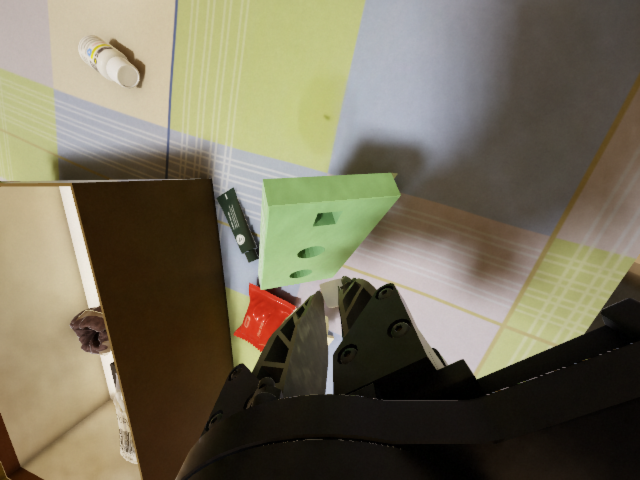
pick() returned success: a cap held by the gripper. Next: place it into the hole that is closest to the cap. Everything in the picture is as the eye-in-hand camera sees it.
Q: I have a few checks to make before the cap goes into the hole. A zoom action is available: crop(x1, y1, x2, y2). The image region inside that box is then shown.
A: crop(260, 190, 370, 300)
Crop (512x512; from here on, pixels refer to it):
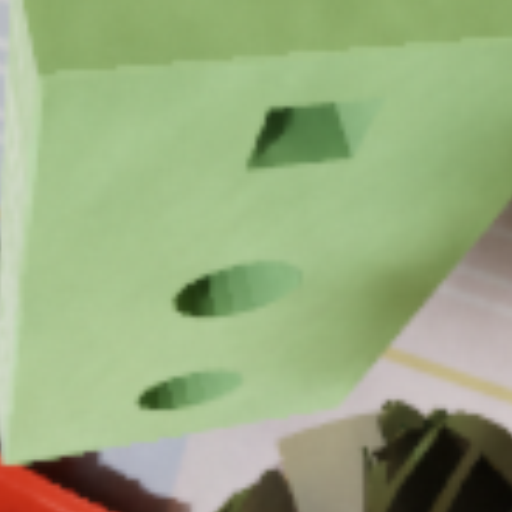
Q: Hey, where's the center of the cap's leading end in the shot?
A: (336, 426)
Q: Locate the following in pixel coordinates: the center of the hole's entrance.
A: (238, 290)
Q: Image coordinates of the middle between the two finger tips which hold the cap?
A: (337, 449)
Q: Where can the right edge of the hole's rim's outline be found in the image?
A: (303, 273)
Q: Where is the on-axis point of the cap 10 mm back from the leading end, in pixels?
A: (357, 507)
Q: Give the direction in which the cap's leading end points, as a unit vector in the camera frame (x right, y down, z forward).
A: [-0.24, -0.93, 0.26]
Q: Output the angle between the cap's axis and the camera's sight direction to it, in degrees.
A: 84
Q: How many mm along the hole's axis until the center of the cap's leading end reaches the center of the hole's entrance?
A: 21.4 mm
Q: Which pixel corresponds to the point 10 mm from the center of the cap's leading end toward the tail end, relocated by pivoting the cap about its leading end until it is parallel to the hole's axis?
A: (357, 506)
